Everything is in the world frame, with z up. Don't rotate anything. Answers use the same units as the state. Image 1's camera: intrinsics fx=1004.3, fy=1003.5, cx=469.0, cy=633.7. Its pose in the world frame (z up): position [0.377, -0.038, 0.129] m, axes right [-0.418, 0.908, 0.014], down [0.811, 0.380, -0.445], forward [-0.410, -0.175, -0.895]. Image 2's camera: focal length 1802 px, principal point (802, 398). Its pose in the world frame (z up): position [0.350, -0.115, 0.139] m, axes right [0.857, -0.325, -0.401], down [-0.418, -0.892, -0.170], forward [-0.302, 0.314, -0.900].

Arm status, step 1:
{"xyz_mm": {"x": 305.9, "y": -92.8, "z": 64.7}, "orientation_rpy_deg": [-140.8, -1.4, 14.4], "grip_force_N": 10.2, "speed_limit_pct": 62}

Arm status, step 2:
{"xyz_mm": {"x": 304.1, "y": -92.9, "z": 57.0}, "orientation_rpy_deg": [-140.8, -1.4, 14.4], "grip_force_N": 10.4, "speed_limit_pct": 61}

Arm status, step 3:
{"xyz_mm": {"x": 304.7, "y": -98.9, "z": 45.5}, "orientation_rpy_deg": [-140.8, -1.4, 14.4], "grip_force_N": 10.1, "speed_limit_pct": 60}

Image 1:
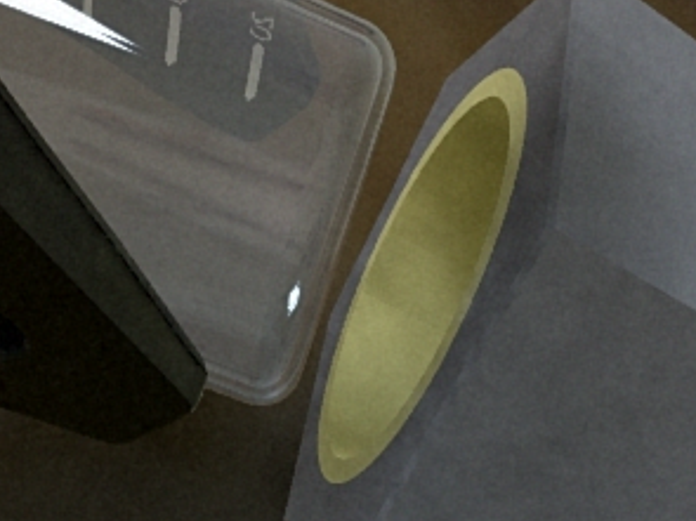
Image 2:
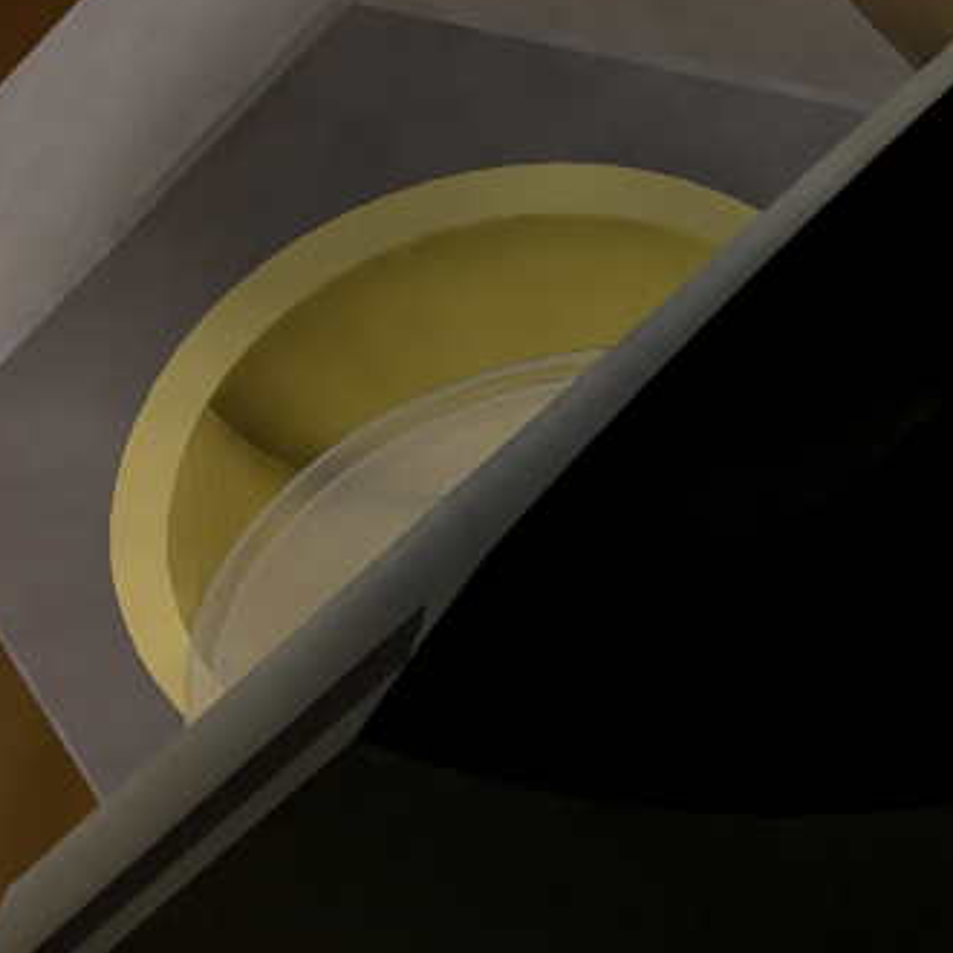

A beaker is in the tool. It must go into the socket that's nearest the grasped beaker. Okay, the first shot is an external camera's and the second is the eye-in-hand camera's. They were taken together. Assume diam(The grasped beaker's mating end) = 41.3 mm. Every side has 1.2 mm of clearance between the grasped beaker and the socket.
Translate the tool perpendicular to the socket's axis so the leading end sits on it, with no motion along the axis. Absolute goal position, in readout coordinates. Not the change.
{"x": 304.1, "y": -100.4, "z": 43.3}

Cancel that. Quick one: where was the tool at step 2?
{"x": 304.1, "y": -92.9, "z": 57.0}
